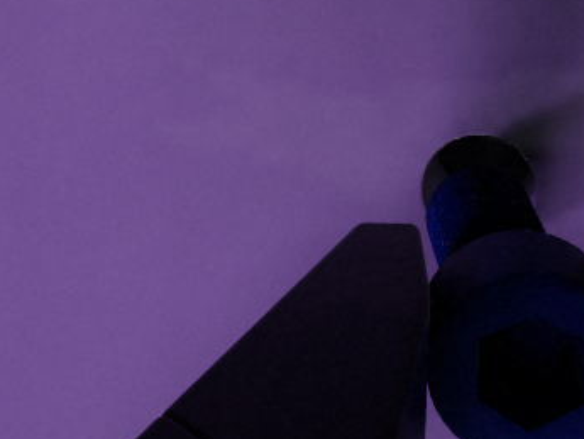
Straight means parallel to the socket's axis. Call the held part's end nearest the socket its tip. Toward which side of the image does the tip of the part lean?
Left

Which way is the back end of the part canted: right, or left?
It's canted right.

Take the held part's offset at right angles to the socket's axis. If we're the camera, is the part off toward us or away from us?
away from us

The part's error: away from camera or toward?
Away from the camera.
